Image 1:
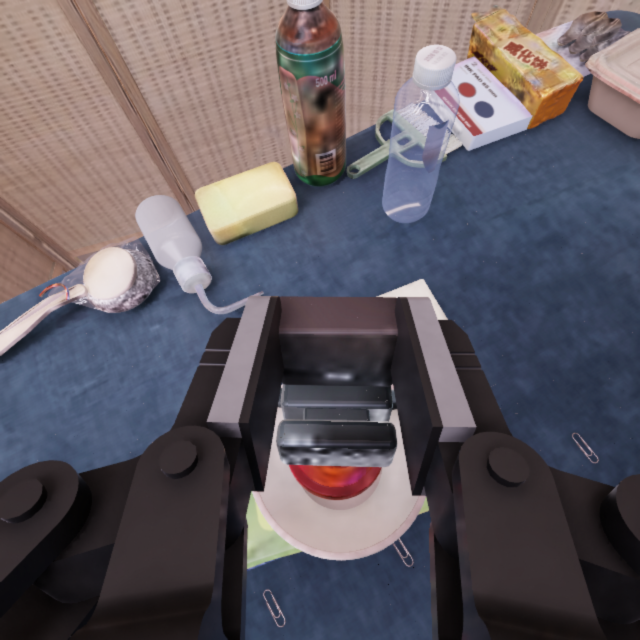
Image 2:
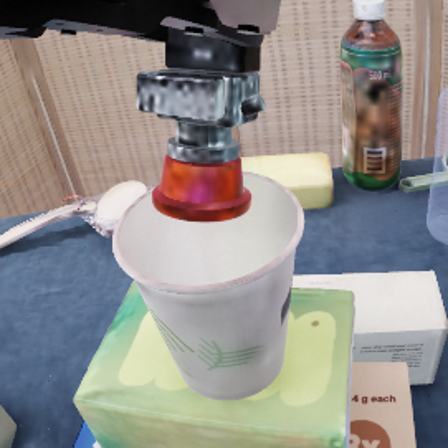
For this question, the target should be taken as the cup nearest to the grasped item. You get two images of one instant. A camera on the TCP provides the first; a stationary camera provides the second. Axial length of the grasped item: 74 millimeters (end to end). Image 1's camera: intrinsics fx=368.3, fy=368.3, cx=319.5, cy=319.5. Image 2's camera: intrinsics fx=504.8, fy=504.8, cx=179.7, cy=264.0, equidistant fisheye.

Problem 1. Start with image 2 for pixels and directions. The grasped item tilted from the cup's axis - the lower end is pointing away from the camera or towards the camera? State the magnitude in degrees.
14° towards

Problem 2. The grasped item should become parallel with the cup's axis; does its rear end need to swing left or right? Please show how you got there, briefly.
Lower end at (201, 206)
50 mm back along its center line: (205, 71)
If it were straight, that would be at (174, 81)
The difference has a component of 33.9 px right
At about 3.0 px/mm, that's 33.9 / 3.0 = 11.3 mm
Its rear end leans asin(11.3 / 50) = 13° that way, so its lower end points left
Answer: Left

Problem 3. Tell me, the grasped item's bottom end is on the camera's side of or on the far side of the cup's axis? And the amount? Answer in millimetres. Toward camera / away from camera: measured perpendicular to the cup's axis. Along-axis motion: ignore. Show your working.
Lower end at (201, 206), cup at (206, 221)
Gap along the axis ≈ 7.0 mm
Pushed straight in, it lands at (204, 220)
Its miss has a component of 1.3 px away from the camera
Scale that way ≈ 1.55 px/mm
Offset = 1.3 / 1.55 = 0.8 mm
Answer: 0.8 mm to the far side
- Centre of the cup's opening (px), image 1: (338, 452)
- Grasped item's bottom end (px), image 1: (335, 450)
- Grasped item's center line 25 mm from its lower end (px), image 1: (335, 420)
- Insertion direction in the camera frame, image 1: [0.07, 0.40, 0.92]
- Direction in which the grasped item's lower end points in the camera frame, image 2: [-0.02, 0.89, 0.45]
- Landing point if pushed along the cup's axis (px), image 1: (335, 451)

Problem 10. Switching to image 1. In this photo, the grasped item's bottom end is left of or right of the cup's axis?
Left
